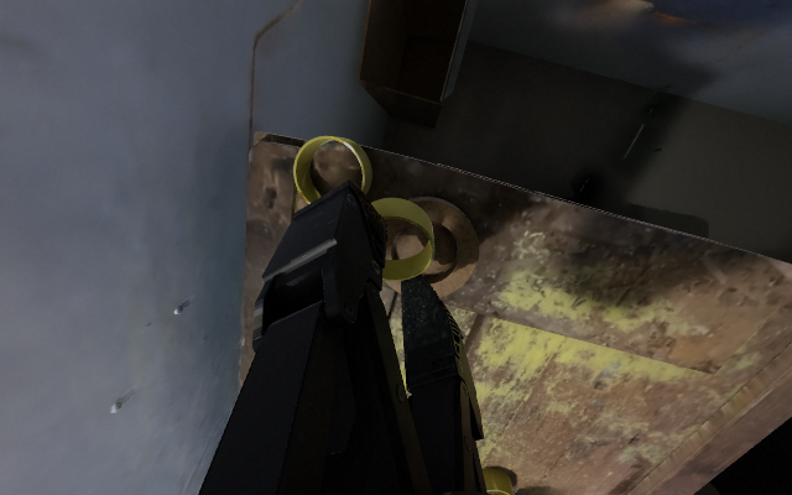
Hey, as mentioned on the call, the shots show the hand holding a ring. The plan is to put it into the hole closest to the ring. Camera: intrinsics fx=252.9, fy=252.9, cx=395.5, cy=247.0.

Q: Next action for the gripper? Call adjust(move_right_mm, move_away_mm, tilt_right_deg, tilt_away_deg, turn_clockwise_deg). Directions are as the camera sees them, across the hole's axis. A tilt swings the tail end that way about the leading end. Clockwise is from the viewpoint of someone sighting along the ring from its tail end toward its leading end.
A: adjust(23.4, 21.5, -4, -19, 0)
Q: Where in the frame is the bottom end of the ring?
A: [394, 232]
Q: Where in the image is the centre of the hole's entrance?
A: [424, 253]
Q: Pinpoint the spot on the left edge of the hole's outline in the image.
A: [390, 249]
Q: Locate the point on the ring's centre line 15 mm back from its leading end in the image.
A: [392, 246]
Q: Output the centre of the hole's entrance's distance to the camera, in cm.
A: 19.6 cm
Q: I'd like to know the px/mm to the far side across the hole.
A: 1.2
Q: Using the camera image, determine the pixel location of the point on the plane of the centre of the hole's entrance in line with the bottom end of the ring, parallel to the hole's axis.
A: [397, 223]
